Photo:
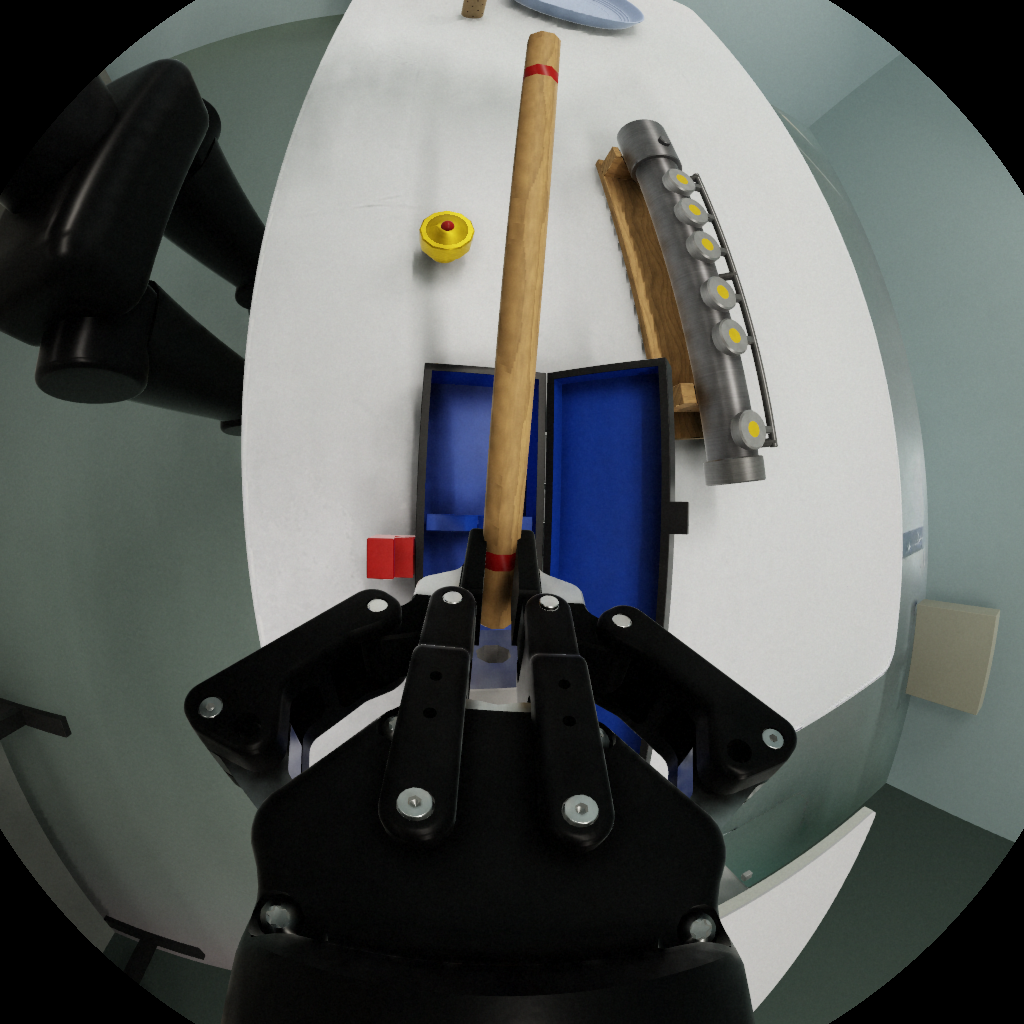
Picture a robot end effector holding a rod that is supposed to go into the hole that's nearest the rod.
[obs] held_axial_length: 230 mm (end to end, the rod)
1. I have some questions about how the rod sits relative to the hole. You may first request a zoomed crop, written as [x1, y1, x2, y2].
[400, 530, 590, 720]
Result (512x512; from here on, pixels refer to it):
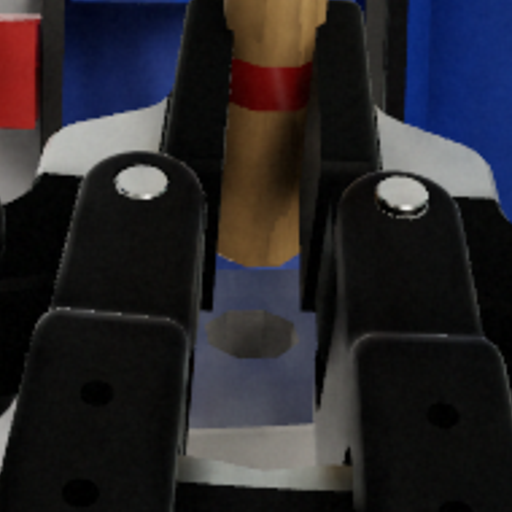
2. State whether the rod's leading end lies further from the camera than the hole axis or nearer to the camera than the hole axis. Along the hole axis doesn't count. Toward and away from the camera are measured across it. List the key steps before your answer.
Leading end at [256, 246], hole at [251, 333]
Gap along the axis ≈ 16.8 mm
Pushed straight in, it lands at [250, 349]
Its miss has a component of 15.6 px nearer to the camera
Scale that way ≈ 3.71 px/mm
Offset = 15.6 / 3.71 = 4.2 mm
Answer: nearer
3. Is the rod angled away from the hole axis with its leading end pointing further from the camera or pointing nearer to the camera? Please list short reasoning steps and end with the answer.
If it were straight, the rod would be seen about 62° from end-on
It's seen about 59° from end-on
Its rear end leans 62 - 59 = 3° nearer to the camera, so its leading end points further from the camera
Answer: further
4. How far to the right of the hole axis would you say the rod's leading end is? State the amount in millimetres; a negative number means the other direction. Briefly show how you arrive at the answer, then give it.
Leading end at [256, 246], hole at [251, 333]
Gap along the axis ≈ 16.8 mm
Pushed straight in, it lands at [250, 349]
Its miss has a component of 0.7 px to the left
Scale that way ≈ 7.0 px/mm
Offset = 0.7 / 7.0 = 0.1 mm
Answer: -0.1
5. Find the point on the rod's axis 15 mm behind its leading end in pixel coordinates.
[263, 148]
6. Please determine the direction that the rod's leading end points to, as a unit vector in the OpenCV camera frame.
[-0.08, 0.96, 0.28]
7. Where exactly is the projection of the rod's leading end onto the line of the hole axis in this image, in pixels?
[258, 232]
